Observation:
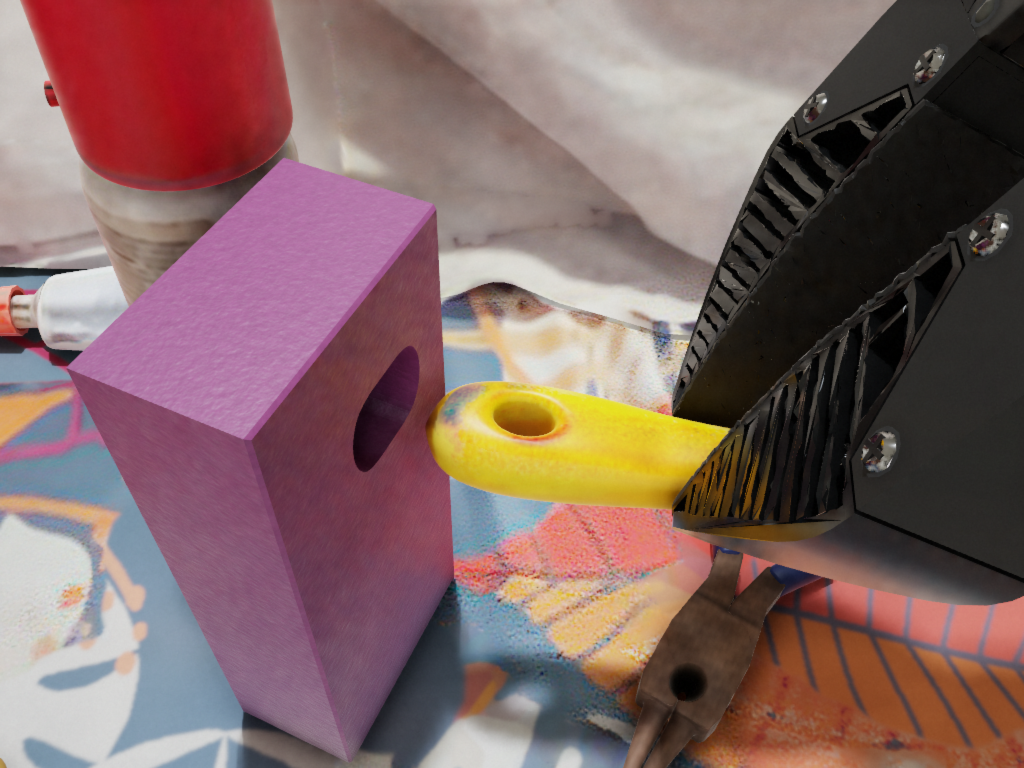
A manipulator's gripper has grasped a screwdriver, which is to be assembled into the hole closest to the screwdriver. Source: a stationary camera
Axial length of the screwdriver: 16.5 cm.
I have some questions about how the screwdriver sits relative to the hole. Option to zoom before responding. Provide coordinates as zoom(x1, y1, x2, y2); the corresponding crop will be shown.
zoom(190, 150, 710, 670)
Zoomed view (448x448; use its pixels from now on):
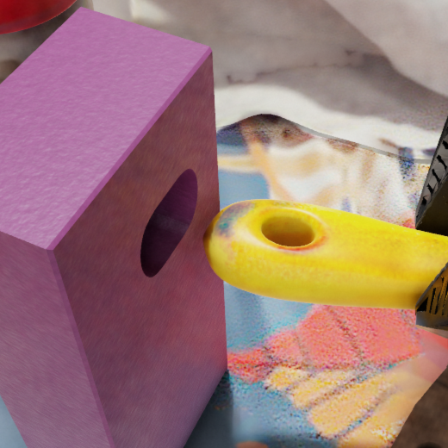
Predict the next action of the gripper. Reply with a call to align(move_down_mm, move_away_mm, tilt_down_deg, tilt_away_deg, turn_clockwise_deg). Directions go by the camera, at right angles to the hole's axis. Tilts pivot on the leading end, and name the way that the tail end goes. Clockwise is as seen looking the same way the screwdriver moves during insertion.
align(-0.4, -13.7, 12, -14, 0)
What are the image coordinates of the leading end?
x=202, y=237
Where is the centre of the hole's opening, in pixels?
x=170, y=222
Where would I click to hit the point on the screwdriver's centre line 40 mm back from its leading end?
x=405, y=268
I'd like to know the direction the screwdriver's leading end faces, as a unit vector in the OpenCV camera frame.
[-0.99, -0.15, -0.01]
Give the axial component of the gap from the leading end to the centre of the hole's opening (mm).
2.0 mm
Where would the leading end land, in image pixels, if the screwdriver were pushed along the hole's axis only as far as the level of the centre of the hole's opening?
x=193, y=233
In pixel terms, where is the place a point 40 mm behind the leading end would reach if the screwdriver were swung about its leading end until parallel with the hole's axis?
x=397, y=310
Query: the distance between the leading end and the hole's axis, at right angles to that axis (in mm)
13.7 mm
